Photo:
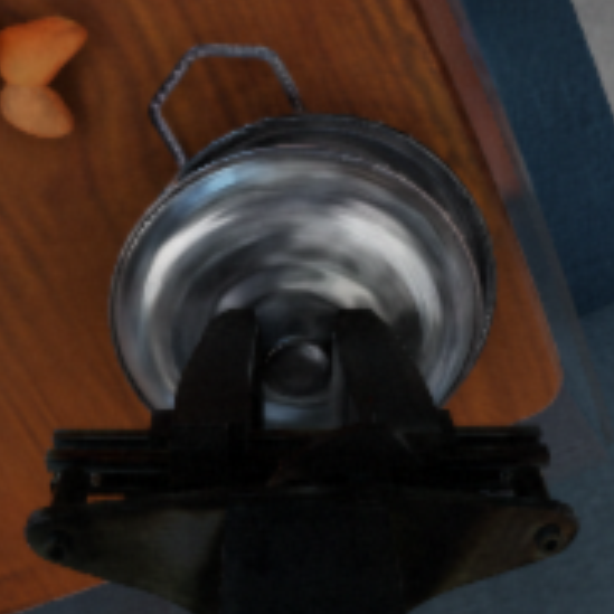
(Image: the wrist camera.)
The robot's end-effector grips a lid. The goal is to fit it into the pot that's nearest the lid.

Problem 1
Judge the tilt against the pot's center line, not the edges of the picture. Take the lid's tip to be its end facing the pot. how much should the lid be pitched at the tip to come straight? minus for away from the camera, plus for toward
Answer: -8°

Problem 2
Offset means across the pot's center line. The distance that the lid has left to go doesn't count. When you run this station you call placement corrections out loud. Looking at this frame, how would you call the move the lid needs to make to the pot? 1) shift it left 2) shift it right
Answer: 2

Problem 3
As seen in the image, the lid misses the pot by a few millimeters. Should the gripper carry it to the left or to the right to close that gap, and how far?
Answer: To the right, 5 mm
